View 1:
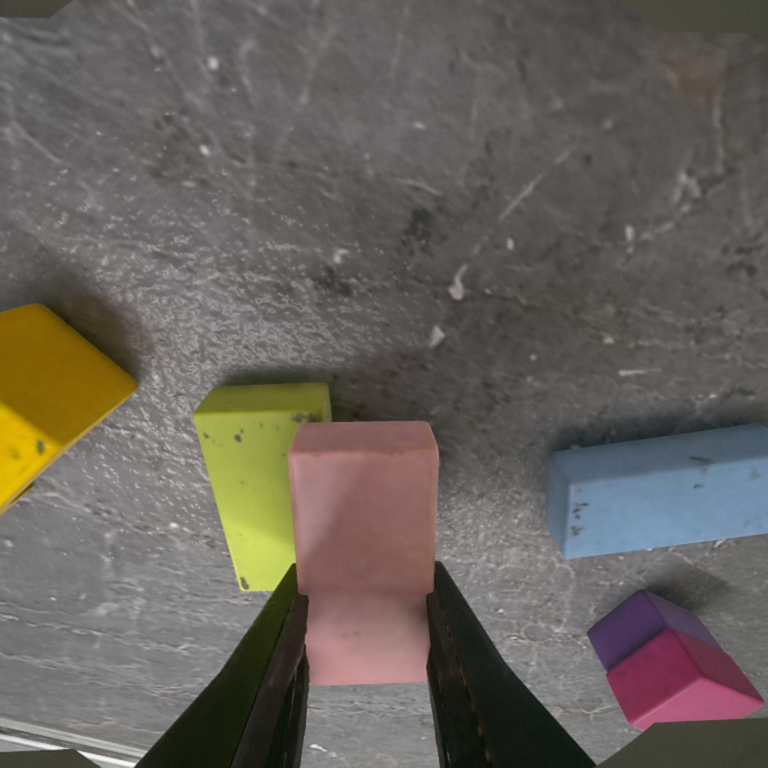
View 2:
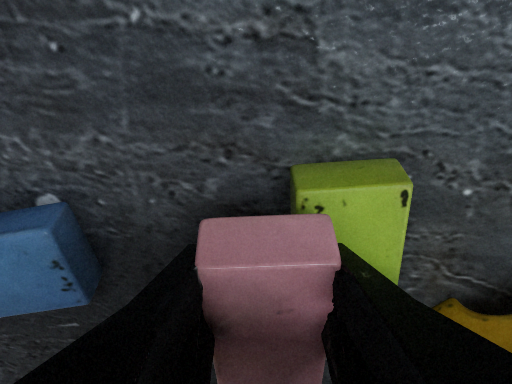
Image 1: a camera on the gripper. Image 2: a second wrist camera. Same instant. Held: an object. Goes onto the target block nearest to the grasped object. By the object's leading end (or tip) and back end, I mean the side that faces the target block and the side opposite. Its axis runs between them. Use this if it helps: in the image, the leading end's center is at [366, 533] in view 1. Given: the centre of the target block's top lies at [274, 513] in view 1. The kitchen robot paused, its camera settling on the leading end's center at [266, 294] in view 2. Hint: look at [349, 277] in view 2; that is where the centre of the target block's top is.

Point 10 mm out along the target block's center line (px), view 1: [265, 544]
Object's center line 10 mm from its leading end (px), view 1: [365, 562]
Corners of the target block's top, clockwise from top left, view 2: [294, 191], [416, 182], [390, 344], [297, 349]
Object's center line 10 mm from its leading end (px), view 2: [268, 327]
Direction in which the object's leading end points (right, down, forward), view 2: [-0.03, -0.64, 0.77]
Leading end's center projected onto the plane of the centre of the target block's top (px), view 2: [265, 278]
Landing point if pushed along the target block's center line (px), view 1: [366, 514]
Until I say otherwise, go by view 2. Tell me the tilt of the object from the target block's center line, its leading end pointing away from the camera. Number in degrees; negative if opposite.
-8.5
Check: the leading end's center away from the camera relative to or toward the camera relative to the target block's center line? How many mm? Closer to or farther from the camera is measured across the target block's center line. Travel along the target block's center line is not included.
5.0 mm toward
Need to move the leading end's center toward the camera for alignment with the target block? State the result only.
No
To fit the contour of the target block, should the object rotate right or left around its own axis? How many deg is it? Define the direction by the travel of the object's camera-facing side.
1.8 degrees left
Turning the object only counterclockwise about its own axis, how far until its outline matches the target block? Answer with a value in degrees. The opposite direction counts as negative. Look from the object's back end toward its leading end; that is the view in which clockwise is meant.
+1.8
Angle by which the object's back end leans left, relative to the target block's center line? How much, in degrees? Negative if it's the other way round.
+1.2
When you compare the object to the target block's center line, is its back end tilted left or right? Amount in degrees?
1.2 degrees left
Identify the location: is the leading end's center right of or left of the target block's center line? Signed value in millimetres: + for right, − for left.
-23.3
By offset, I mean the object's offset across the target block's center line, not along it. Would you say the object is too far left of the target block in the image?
Yes
